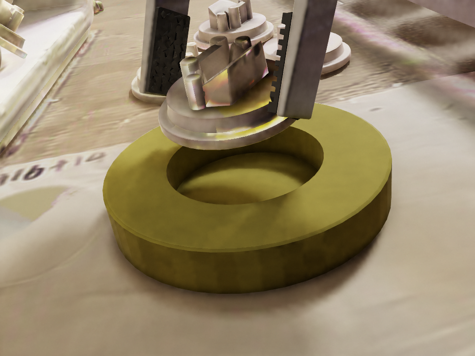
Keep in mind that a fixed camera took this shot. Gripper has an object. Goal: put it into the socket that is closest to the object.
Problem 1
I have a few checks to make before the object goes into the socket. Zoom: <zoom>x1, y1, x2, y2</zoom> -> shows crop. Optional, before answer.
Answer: <zoom>90, 20, 350, 280</zoom>
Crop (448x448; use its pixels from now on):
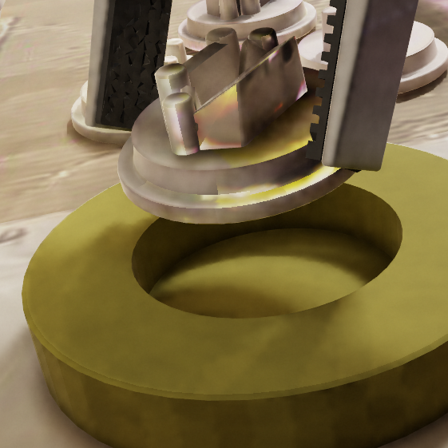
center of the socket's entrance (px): [265, 239]
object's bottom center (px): [246, 153]
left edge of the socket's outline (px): [131, 259]
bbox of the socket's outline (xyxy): [131, 177, 402, 317]
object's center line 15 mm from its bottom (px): [235, 102]
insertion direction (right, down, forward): [0.13, 0.84, 0.52]
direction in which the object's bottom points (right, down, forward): [0.18, 0.80, 0.58]
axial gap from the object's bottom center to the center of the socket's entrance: 20 mm
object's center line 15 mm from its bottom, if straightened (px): [238, 100]
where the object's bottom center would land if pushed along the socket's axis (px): [255, 218]
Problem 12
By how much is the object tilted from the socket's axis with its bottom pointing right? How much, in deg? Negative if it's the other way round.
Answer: 3
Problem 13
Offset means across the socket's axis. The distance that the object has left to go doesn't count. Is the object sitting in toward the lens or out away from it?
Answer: out
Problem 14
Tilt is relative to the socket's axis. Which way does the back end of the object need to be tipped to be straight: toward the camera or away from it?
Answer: The back end needs to be tipped away from the camera.
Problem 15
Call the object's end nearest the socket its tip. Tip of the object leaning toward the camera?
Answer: No
